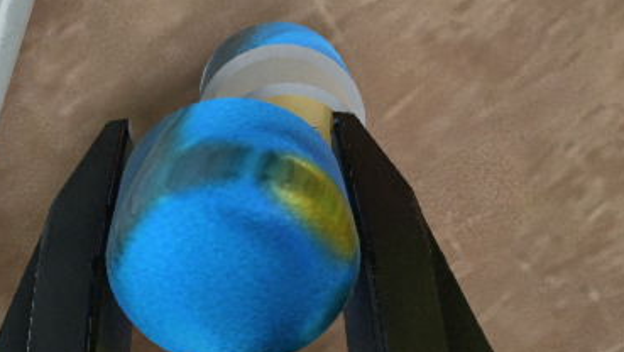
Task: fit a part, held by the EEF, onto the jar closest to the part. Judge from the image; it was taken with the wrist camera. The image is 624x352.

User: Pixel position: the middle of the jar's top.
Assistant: (287, 160)
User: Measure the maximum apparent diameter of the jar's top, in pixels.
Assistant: 162 px
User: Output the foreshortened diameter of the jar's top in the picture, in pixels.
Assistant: 149 px
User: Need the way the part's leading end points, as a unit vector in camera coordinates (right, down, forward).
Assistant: [0.00, -0.38, 0.92]
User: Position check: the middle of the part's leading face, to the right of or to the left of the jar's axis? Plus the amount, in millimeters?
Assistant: left, 9.2 mm
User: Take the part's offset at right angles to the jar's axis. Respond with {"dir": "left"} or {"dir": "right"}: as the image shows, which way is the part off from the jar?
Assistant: {"dir": "left"}
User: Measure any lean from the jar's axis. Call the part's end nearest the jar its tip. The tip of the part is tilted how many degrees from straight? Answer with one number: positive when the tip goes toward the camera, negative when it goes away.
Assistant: +7°
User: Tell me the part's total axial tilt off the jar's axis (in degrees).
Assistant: 7°
